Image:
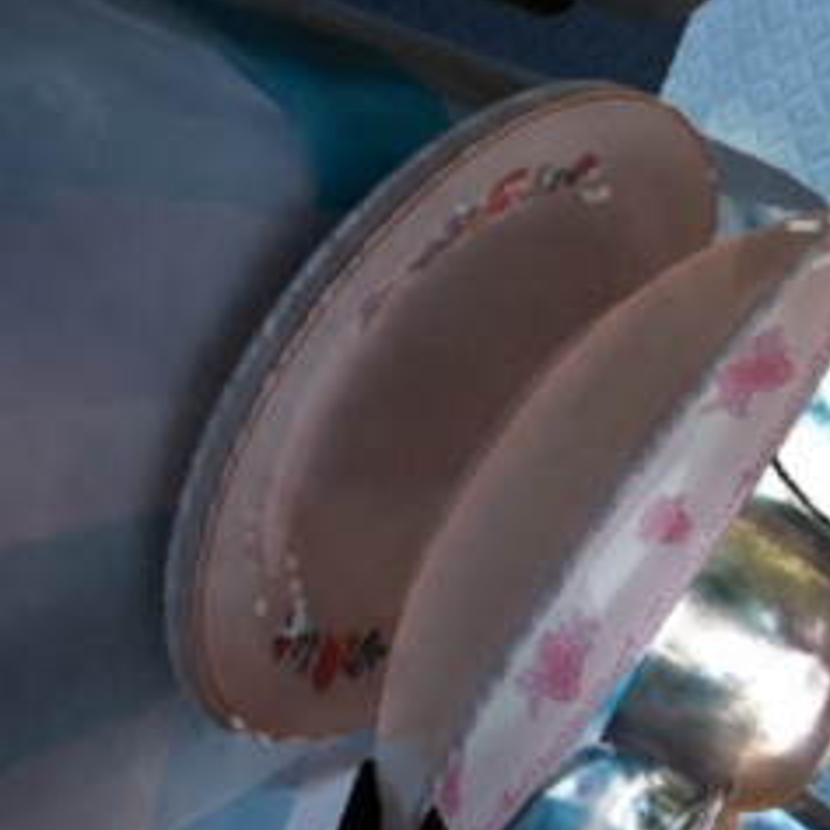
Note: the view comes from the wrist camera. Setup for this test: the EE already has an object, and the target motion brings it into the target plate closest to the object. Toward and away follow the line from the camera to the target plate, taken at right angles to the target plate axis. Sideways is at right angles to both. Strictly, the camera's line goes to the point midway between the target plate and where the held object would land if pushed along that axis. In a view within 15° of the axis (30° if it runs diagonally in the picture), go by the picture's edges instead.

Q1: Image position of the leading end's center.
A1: (547, 476)

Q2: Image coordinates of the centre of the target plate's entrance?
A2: (506, 457)

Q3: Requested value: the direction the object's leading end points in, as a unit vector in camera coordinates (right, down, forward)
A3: [-0.74, -0.51, 0.44]

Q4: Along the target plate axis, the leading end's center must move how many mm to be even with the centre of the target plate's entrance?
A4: 10 mm

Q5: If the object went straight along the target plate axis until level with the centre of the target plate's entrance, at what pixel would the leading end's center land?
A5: (515, 454)

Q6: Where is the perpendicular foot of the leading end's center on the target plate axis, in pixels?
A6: (538, 479)

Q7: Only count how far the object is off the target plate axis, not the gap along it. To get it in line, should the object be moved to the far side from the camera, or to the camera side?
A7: To the camera side, 3 mm.

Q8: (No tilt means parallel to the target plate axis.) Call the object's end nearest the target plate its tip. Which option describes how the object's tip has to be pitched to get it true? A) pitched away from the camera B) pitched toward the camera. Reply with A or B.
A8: A

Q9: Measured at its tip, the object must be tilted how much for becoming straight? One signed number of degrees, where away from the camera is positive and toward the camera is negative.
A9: +7°

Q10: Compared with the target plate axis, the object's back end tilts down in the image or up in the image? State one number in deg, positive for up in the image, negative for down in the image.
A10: -1

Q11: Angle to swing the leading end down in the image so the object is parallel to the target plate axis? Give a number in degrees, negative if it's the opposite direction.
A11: 1

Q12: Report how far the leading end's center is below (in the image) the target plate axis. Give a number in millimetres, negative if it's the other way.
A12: -2
